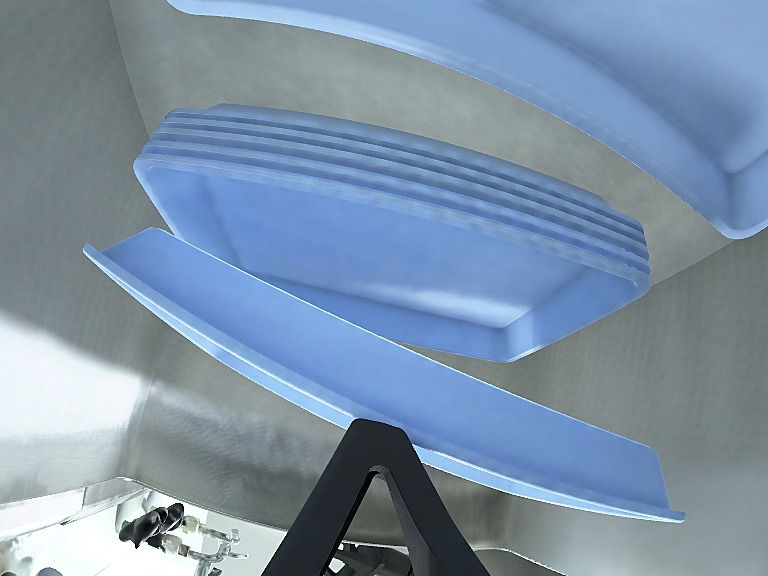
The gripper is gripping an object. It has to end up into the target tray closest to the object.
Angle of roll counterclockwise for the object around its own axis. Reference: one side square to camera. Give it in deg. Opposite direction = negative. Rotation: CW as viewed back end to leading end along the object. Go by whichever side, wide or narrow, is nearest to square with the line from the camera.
0
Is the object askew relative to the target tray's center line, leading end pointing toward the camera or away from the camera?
Away
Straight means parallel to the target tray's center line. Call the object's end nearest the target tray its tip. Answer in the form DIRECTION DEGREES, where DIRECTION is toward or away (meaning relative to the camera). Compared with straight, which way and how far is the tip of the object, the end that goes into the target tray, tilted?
away 2
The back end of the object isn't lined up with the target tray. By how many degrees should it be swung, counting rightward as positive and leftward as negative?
+14°
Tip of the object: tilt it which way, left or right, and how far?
14° to the left
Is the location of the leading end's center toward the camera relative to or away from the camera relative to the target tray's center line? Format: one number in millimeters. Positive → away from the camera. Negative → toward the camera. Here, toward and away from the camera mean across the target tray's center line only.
-13
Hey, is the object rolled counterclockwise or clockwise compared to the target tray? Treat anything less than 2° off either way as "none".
Counterclockwise
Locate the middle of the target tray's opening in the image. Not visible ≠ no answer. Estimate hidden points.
(377, 295)
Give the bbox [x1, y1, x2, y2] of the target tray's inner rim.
[135, 165, 647, 362]
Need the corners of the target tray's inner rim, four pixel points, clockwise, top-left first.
(135, 165), (647, 286), (504, 362), (225, 299)
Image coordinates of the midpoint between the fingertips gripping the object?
(380, 425)
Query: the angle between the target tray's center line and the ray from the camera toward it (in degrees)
67
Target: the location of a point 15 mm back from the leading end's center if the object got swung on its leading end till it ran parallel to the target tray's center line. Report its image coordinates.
(379, 409)
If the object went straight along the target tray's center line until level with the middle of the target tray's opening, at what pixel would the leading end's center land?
(402, 292)
